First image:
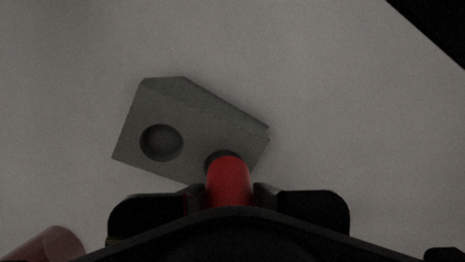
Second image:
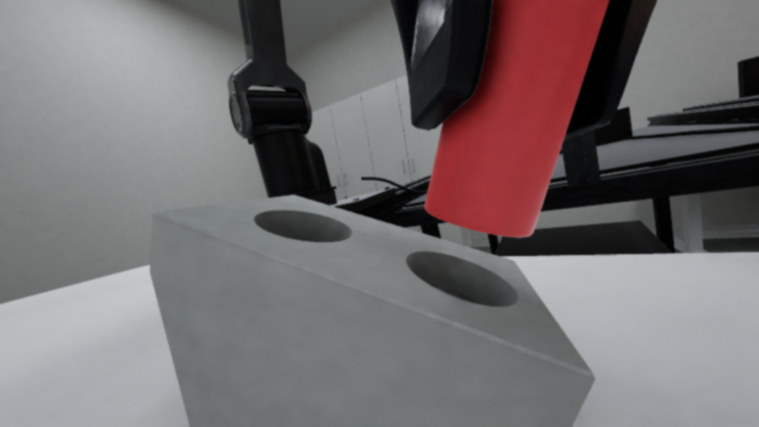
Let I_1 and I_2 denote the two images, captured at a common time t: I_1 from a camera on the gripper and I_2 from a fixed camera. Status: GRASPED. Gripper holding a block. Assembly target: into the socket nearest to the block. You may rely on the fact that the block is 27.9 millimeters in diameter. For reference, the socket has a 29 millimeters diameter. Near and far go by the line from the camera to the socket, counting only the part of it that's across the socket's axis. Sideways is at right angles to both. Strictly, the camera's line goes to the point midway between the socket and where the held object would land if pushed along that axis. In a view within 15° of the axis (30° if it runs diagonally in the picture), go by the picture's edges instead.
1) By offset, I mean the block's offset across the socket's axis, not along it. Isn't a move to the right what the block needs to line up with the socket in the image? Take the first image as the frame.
No

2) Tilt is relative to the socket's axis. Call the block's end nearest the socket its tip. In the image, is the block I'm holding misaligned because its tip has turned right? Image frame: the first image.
Yes

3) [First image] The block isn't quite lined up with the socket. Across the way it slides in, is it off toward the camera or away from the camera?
toward

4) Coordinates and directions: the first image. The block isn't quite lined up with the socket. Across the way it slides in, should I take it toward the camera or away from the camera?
away

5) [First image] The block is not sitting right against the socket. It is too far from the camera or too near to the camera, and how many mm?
Too near to the camera, by 3.9 mm.
